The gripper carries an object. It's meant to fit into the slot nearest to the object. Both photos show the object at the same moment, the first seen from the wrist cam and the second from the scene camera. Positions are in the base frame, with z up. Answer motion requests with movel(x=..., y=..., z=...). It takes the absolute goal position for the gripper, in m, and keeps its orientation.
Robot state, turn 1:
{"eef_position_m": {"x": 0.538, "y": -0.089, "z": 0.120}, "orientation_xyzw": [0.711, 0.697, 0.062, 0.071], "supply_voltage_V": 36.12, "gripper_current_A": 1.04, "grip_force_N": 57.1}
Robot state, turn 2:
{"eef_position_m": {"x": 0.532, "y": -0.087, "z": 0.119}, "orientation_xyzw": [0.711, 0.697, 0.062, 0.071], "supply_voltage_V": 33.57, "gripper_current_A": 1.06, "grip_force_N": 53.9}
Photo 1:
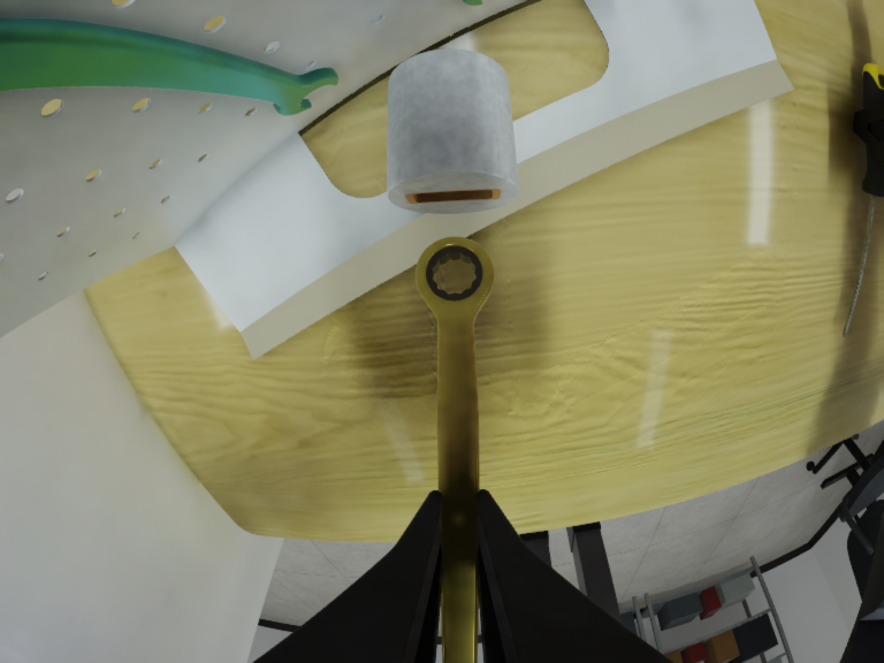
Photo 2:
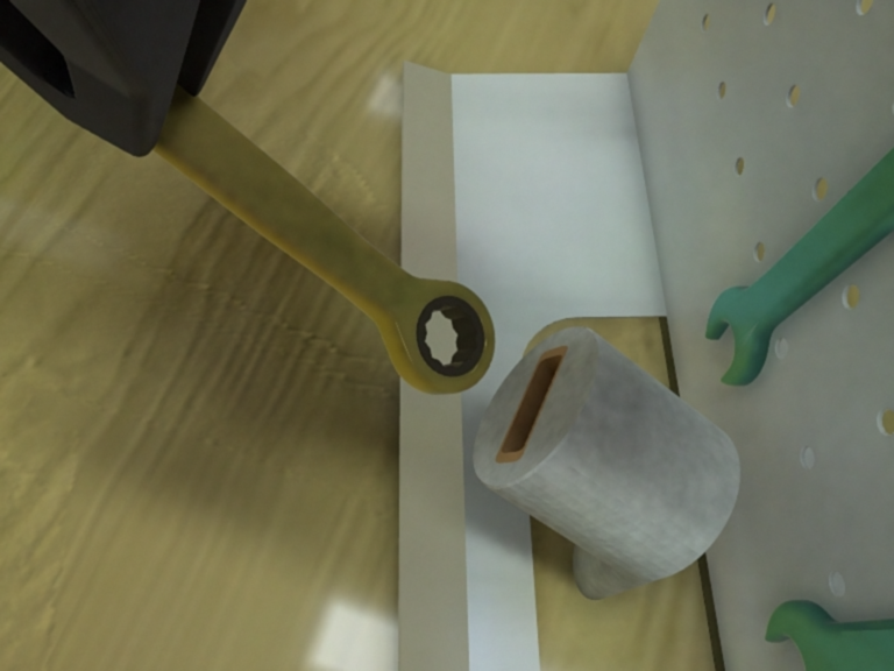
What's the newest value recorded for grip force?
53.9 N
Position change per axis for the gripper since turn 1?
{"x": -0.006, "y": 0.002, "z": -0.001}
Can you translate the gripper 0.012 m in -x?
movel(x=0.520, y=-0.087, z=0.119)
